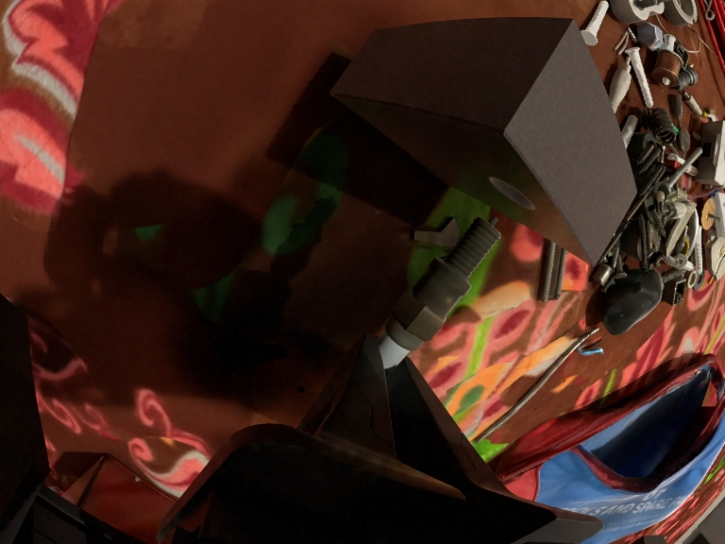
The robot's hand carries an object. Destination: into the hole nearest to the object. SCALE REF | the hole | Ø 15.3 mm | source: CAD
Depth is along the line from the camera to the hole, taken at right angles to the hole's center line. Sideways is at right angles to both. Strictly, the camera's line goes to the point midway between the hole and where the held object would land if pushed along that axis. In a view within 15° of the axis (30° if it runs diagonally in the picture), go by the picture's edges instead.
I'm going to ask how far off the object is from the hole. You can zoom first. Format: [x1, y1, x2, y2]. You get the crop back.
[370, 120, 630, 380]
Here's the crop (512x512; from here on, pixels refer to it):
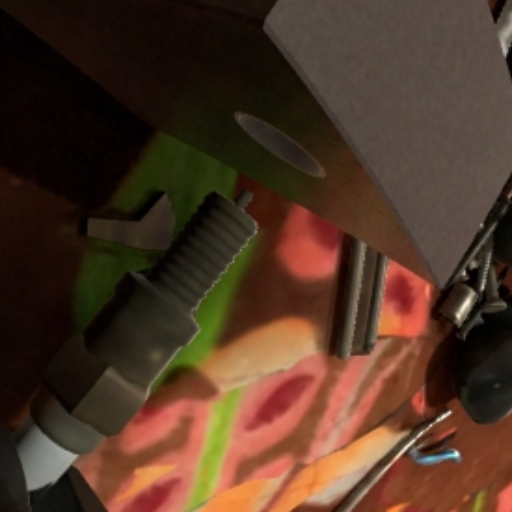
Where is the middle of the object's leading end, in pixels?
x=248, y=191
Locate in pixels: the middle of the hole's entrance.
x=279, y=145
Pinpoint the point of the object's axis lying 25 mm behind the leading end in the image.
x=145, y=324
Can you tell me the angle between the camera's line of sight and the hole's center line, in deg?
78
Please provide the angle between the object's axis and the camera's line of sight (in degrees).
83
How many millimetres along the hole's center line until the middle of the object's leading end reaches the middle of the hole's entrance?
9 mm
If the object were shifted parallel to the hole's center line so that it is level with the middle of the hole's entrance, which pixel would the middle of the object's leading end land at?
x=282, y=139
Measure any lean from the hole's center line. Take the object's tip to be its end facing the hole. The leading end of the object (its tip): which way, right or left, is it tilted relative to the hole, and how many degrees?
Right, 3°
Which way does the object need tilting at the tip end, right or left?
Left
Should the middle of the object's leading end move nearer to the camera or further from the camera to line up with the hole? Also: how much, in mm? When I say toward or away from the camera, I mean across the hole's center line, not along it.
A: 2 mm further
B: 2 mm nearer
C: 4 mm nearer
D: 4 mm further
D
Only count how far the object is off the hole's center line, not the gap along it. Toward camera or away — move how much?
4 mm away from the camera.
